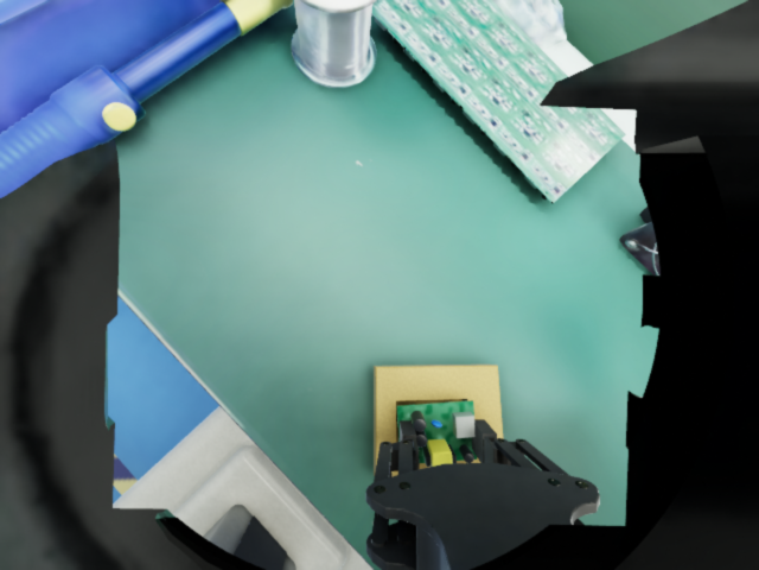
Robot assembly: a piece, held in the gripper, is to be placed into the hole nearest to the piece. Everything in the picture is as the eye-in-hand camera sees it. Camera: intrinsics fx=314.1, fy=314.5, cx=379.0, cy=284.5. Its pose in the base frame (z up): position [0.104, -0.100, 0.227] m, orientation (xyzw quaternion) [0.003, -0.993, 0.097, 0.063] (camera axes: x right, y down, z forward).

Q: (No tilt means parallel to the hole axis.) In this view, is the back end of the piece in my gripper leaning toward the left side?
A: Yes
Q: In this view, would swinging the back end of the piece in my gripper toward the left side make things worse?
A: Yes
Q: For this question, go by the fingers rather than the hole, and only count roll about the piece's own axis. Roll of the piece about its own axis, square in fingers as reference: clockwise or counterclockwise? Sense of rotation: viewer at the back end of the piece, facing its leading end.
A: Counterclockwise
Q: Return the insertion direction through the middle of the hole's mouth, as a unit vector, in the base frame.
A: [0.00, 0.00, -1.00]
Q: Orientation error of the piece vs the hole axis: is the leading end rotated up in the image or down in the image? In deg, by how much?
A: Up, 10 degrees
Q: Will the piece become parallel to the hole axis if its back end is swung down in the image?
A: No
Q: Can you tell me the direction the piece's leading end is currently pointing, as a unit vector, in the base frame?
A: [-0.10, -0.17, -0.98]
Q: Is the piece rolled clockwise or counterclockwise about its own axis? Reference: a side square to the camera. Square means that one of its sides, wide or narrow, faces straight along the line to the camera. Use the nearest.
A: Clockwise
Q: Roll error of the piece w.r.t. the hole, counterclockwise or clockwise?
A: Counterclockwise
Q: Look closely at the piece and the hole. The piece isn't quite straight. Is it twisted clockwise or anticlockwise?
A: anticlockwise
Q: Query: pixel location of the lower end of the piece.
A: (436, 431)
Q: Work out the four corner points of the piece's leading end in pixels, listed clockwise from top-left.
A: (396, 405), (472, 400), (476, 458), (400, 463)
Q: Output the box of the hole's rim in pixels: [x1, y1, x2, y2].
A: [395, 398, 471, 462]
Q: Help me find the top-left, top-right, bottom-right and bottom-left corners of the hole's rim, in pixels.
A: (395, 400), (467, 398), (471, 458), (396, 462)
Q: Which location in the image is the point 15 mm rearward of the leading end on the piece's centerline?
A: (442, 443)
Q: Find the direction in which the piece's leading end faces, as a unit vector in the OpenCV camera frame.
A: [-0.02, 0.02, 1.00]
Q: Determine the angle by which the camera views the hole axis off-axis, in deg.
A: 21 degrees
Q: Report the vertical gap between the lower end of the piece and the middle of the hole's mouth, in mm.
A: 8 mm
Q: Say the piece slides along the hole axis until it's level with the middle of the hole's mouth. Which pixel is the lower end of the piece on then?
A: (433, 428)
